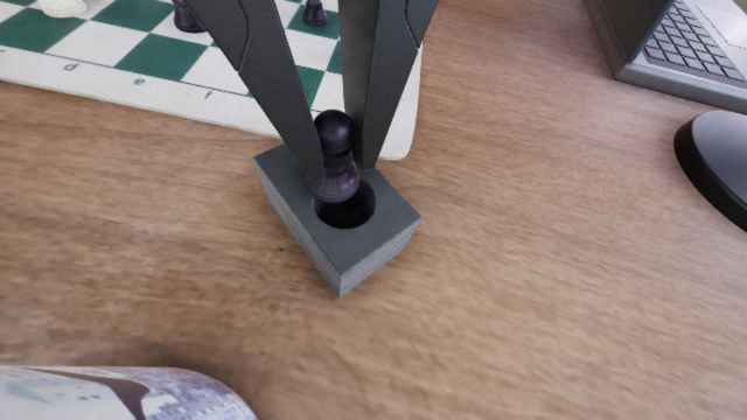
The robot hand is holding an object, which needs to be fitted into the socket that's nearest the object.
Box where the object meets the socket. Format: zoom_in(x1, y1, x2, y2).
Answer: zoom_in(230, 70, 430, 270)
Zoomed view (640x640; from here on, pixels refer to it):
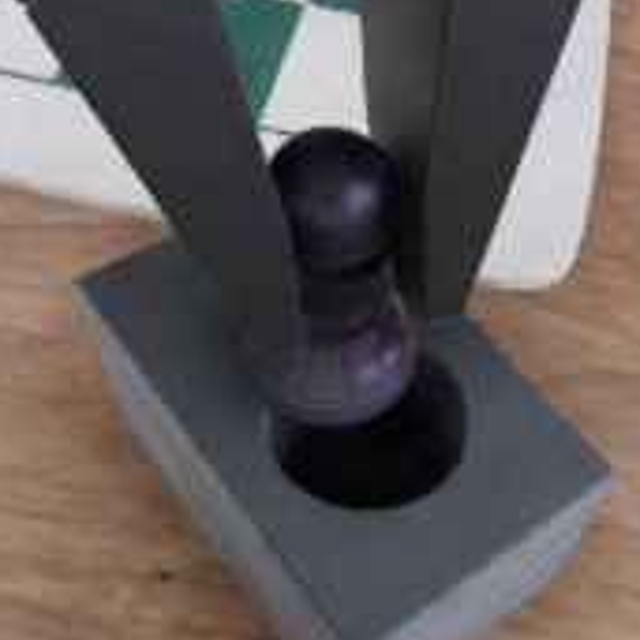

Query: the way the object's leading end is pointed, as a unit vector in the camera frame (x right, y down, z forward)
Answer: [-0.14, 0.44, 0.89]

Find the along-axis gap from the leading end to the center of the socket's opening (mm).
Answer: 0.8

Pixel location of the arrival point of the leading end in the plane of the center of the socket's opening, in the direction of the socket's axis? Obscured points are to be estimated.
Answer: (329, 354)

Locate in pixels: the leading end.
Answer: (329, 350)

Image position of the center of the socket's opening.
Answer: (367, 417)

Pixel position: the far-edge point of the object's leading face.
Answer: (333, 281)

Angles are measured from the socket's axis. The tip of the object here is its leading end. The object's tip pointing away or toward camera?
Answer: away

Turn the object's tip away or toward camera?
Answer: toward

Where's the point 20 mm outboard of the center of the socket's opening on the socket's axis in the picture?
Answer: (376, 305)

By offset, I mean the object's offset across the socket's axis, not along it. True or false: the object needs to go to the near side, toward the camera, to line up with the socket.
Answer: True

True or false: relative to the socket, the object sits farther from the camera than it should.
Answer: True

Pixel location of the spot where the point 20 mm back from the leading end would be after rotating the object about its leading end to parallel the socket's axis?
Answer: (330, 229)
